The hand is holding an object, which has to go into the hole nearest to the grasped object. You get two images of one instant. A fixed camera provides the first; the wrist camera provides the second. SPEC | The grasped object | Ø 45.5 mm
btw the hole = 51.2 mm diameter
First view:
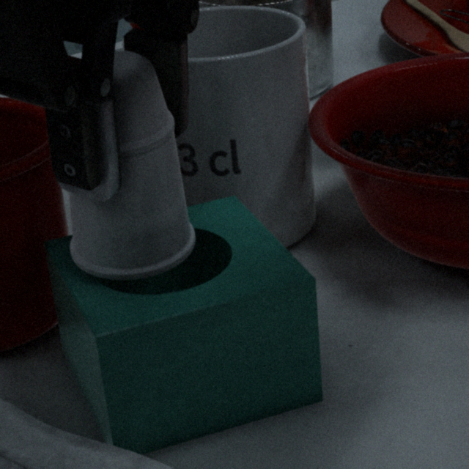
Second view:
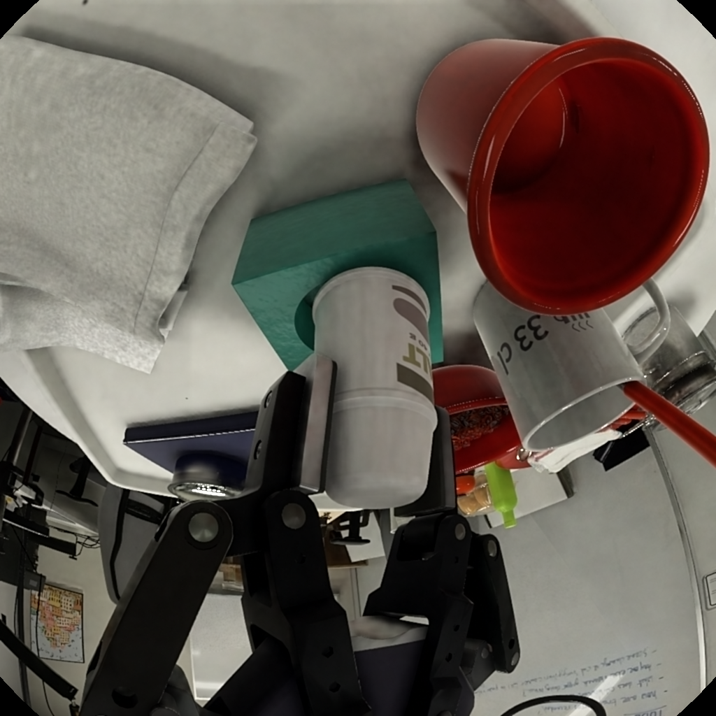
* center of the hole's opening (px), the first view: (161, 258)
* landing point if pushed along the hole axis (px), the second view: (369, 305)
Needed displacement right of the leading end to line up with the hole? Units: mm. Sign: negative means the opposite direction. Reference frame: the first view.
+9.6
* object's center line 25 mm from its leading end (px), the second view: (372, 364)
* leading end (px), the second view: (371, 312)
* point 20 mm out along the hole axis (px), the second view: (360, 360)
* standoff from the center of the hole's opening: 4.3 mm
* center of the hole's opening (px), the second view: (355, 322)
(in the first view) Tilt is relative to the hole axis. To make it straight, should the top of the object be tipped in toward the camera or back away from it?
It should be tipped 6 degrees back away from the camera.
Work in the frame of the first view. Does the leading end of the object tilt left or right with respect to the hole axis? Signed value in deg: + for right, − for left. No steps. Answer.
-1
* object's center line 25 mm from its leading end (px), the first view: (125, 185)
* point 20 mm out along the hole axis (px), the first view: (155, 209)
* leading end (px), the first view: (133, 244)
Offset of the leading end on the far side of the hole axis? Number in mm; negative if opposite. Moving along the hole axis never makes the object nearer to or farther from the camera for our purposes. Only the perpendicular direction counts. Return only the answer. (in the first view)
+5.6
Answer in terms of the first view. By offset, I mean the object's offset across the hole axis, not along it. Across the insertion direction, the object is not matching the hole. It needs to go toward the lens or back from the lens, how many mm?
Toward the lens, 5.6 mm.
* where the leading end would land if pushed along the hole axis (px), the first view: (134, 255)
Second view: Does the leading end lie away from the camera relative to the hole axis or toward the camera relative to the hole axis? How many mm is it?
8.8 mm toward
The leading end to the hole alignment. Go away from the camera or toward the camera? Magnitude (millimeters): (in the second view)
8.8 mm away
